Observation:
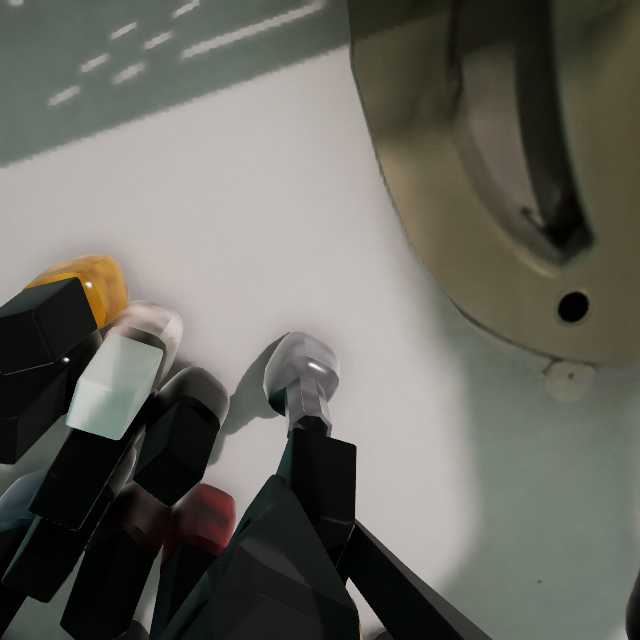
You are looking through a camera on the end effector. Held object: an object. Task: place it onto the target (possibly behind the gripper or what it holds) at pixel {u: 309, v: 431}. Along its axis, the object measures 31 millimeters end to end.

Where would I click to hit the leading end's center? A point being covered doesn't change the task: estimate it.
(315, 463)
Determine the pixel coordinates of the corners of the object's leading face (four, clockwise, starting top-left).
(292, 426), (358, 445), (336, 499), (272, 481)
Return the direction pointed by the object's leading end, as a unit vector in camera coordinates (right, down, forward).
[0.01, -0.34, 0.94]
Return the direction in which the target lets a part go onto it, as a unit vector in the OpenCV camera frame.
[-0.09, -0.29, 0.95]
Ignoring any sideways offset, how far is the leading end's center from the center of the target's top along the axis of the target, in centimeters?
2.00 cm
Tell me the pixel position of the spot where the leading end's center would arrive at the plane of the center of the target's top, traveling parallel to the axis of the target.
(310, 430)
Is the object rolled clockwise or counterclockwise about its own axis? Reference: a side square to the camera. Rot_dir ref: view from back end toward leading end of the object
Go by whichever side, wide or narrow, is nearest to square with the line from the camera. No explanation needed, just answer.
clockwise
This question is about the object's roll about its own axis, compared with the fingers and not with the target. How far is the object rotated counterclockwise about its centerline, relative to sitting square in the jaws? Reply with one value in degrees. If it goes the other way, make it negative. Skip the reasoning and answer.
15
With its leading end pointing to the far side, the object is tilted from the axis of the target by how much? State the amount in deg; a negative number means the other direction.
-2
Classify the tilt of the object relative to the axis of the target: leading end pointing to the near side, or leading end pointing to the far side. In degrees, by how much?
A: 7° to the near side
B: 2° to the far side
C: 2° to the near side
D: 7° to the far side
C
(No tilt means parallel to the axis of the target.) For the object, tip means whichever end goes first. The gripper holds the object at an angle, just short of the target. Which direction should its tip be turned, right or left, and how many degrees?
Left, 6 degrees
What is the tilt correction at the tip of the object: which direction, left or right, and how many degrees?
Left, 6°
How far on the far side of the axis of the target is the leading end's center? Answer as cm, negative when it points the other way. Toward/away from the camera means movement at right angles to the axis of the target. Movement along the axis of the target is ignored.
-0.05
